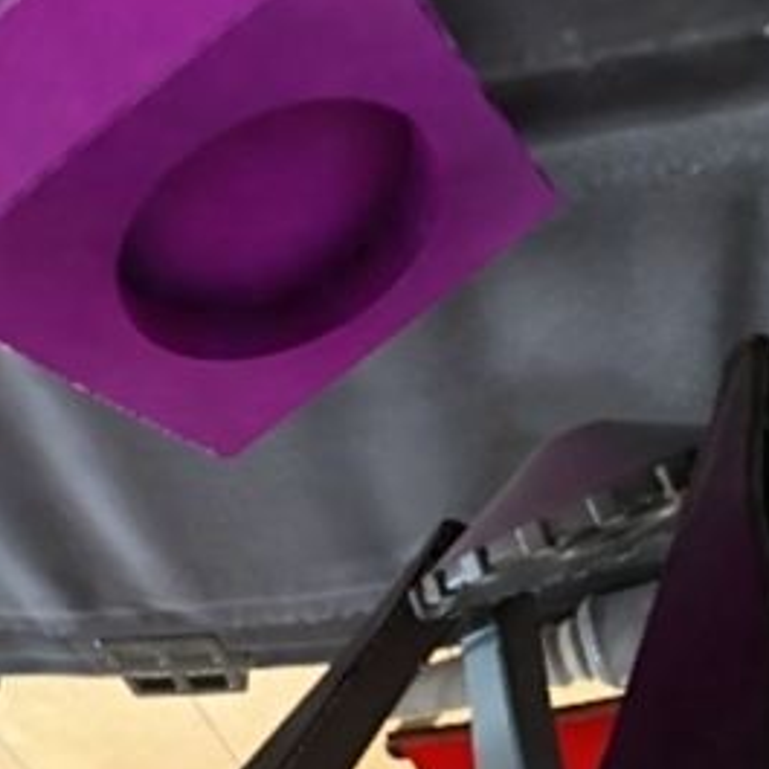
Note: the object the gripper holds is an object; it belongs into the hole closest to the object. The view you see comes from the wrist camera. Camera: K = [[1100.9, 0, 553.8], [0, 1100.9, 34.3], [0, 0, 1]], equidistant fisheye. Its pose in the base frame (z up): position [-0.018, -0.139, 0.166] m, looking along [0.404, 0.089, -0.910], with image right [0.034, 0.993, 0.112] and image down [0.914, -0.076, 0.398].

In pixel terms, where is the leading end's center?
[574, 437]
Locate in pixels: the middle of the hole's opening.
[286, 241]
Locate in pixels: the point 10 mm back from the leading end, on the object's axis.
[605, 506]
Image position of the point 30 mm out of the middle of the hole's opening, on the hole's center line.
[397, 430]
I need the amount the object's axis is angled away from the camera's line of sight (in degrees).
79
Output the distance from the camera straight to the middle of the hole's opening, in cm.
13.7 cm
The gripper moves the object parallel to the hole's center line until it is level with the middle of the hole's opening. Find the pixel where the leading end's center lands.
[458, 277]
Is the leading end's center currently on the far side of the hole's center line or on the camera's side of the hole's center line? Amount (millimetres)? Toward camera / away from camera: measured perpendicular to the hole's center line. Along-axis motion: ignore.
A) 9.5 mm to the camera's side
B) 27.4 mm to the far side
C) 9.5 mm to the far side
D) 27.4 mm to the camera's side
B
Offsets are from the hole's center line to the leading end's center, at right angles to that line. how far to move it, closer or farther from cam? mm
closer, 27.4 mm
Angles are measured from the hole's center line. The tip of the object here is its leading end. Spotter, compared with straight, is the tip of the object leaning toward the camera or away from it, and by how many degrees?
Toward the camera, 12°
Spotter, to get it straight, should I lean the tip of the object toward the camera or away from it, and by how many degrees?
Away from the camera, 12°
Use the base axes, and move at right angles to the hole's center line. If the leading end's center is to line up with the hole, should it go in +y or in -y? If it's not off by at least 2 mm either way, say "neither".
-y
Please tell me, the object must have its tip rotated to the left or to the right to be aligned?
To the left.
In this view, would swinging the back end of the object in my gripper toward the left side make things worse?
Yes
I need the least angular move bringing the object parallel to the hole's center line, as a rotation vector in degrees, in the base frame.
[-6, -13, 8]
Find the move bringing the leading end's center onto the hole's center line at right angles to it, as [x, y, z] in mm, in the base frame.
[-18.9, -20.2, 16.1]
